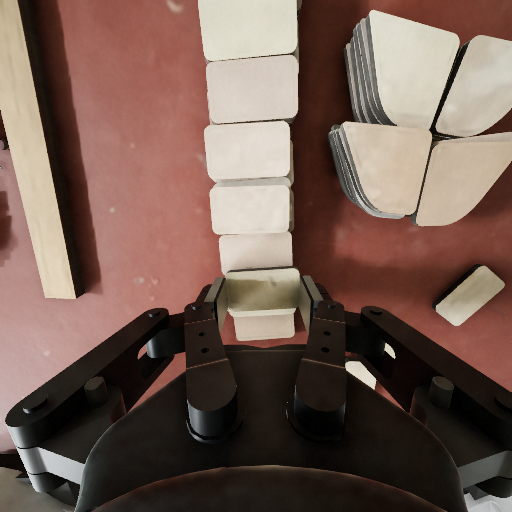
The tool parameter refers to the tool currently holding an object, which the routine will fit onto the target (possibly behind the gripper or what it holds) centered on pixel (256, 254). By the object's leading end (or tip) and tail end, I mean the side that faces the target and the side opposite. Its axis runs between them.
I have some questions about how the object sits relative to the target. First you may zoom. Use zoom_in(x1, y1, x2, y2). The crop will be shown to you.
zoom_in(160, 200, 320, 360)
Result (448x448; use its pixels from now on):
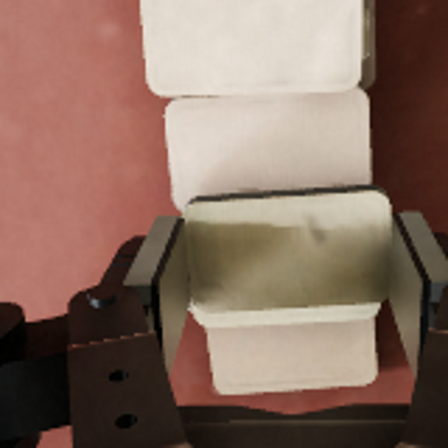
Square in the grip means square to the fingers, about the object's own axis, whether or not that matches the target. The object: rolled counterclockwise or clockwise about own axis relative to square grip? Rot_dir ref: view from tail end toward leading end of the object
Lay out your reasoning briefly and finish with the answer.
Across its leading end, its midline runs from [189, 251] to [388, 239]
Square in the fingers, that would run from [188, 246] to [388, 244]
So it's rolled about 3° counterclockwise
Answer: counterclockwise
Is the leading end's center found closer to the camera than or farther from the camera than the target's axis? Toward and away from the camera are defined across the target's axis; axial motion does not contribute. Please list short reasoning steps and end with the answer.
Leading end at [288, 245], target at [269, 151]
Gap along the axis ≈ 5.3 mm
Pushed straight on, it lands at [288, 236]
Its miss has a component of 84.7 px farther from the camera
Scale that way ≈ 3.89 px/mm
Offset = 84.7 / 3.89 = 21.8 mm
Answer: farther
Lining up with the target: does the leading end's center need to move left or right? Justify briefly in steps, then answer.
Leading end at [288, 245], target at [269, 151]
Gap along the axis ≈ 5.3 mm
Pushed straight on, it lands at [288, 236]
Its miss has a component of 19.3 px right
Scale that way ≈ 4.14 px/mm
Offset = 19.3 / 4.14 = 4.7 mm
Answer: left
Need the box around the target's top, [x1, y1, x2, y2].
[161, 83, 373, 215]
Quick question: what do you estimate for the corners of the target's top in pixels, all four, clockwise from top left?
[161, 98], [369, 83], [373, 202], [176, 215]
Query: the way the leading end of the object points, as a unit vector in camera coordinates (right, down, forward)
[0.02, -0.31, 0.95]
